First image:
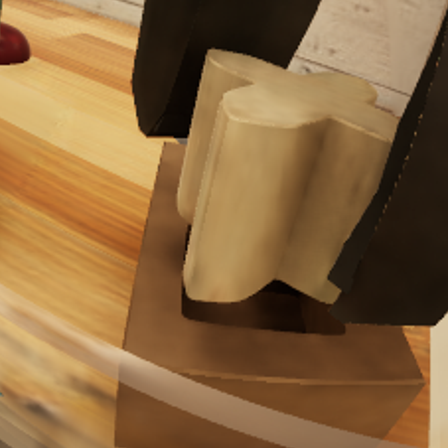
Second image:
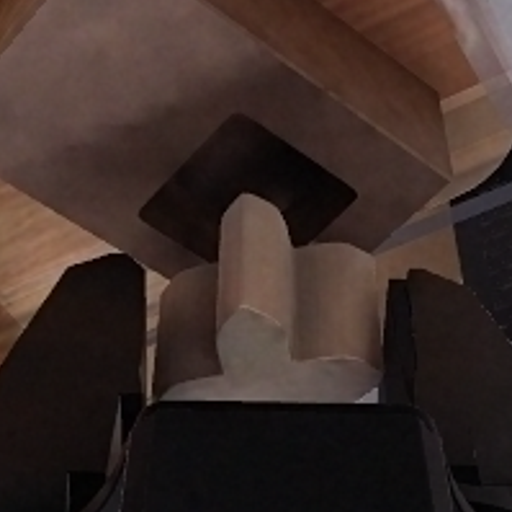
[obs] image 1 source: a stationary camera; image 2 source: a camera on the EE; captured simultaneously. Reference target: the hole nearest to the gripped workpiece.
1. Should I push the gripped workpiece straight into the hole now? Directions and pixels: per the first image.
Not yet. Roll the gripped workpiece 7 deg clockwise, as seen from its rear end. Move the gripped workpiece 0.7 mm right and 6.4 mm farther from the camera. Then slide it straight in.

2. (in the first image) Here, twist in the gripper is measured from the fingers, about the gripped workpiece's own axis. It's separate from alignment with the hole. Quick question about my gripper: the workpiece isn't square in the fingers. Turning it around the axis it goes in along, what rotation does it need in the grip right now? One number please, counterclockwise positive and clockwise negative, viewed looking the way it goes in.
31°

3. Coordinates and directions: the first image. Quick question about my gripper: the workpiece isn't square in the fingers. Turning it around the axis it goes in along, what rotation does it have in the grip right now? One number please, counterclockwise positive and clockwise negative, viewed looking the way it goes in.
-31°
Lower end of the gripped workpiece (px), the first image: (265, 247)
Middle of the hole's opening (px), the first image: (260, 276)
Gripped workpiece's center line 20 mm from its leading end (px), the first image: (303, 124)
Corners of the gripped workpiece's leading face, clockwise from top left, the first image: (175, 192), (319, 208), (371, 305), (185, 301)
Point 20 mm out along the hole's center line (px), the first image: (293, 176)
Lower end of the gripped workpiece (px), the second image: (266, 277)
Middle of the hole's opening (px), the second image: (247, 205)
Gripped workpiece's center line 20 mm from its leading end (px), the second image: (265, 371)
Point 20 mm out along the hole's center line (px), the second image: (245, 290)
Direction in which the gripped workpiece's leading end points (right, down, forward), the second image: [-0.02, -0.63, 0.78]
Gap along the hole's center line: 10.6 mm
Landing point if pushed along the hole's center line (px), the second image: (266, 233)
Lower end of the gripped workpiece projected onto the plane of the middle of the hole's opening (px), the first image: (248, 298)

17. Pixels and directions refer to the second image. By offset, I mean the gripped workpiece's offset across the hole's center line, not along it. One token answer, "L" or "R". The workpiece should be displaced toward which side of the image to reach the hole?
L
